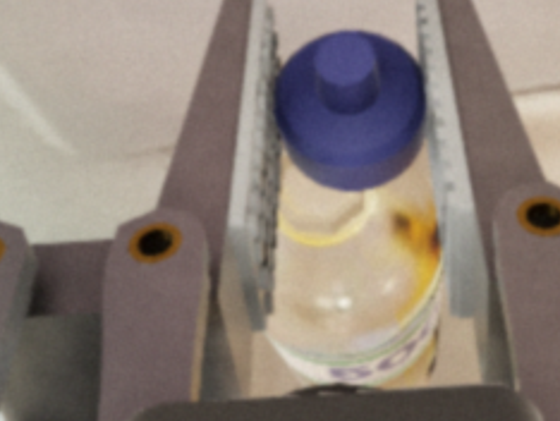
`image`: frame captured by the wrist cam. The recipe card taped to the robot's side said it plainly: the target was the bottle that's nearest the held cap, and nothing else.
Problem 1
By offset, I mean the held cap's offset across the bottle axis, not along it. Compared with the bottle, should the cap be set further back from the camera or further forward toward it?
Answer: Further back

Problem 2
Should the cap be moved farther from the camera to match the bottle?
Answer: Yes

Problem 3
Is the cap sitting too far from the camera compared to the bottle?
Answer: No

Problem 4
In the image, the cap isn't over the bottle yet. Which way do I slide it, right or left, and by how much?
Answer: Left, 8.7 mm

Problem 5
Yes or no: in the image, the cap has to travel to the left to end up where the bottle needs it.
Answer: Yes

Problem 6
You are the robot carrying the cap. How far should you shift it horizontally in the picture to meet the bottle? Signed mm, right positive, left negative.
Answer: -8.7 mm
